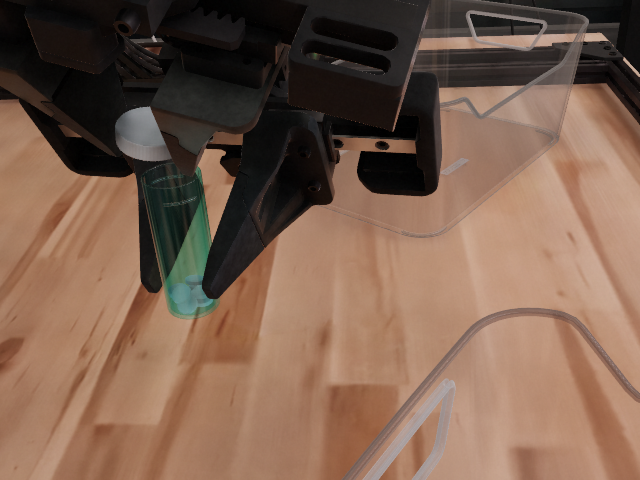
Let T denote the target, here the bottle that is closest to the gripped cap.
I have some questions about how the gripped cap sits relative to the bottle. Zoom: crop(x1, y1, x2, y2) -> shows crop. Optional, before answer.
crop(60, 60, 230, 230)
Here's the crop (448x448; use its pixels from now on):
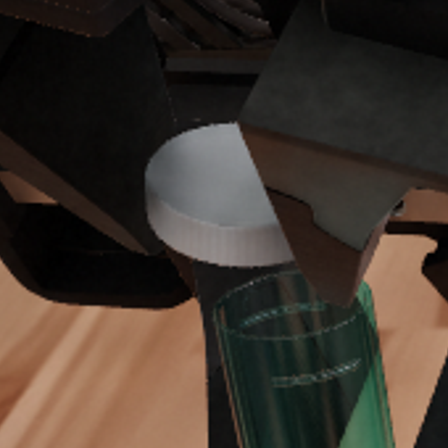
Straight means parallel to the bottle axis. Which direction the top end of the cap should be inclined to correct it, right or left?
It should be inclined to the left.
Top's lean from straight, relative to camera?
12° toward the camera.
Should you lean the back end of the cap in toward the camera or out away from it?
away
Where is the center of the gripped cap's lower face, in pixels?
(244, 212)
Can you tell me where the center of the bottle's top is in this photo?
(292, 301)
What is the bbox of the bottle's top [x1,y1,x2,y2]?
[211, 267, 372, 338]
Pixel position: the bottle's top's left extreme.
(210, 314)
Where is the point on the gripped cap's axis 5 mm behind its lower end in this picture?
(244, 182)
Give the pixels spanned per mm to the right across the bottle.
7.1
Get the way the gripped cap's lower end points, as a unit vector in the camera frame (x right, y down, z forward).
[-0.13, 0.74, 0.65]
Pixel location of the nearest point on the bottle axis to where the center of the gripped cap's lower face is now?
(276, 210)
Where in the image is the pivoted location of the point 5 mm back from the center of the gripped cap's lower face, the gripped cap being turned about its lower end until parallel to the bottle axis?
(238, 179)
